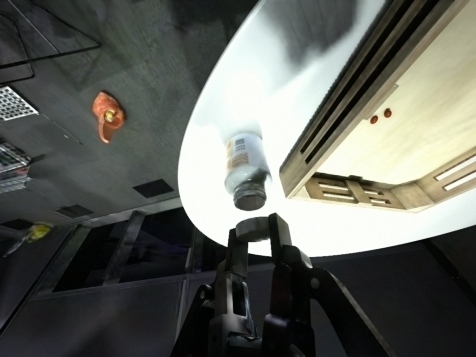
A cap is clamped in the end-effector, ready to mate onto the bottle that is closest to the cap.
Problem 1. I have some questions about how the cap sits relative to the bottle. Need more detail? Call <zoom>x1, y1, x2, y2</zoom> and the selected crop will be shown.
<zoom>190, 160, 290, 260</zoom>
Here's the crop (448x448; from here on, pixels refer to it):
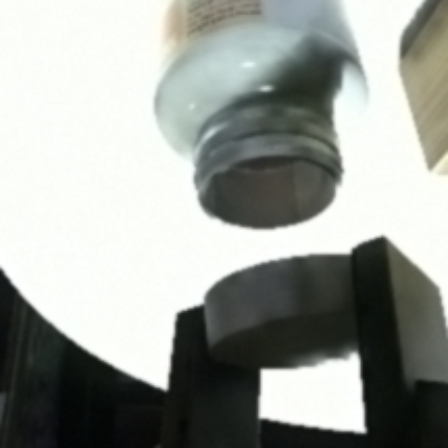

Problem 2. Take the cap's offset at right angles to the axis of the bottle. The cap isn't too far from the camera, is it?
No, it isn't.

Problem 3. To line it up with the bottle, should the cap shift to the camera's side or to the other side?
the other side

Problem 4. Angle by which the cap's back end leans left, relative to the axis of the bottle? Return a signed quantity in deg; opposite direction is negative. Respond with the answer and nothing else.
-2

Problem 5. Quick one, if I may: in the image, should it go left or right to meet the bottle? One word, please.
left

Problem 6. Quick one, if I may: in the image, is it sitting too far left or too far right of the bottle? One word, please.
right

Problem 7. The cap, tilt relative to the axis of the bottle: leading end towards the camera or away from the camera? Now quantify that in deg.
6 degrees towards

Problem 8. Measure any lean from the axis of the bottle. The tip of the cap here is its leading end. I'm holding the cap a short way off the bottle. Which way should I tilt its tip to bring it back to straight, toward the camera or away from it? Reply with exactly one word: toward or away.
away
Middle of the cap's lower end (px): (301, 290)
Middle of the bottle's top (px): (270, 196)
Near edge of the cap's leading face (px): (298, 254)
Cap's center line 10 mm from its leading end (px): (309, 340)
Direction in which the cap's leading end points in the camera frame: [-0.09, -0.81, 0.57]
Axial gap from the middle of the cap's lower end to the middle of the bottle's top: 27 mm
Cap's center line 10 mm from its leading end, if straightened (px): (307, 339)
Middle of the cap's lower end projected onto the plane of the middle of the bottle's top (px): (287, 179)
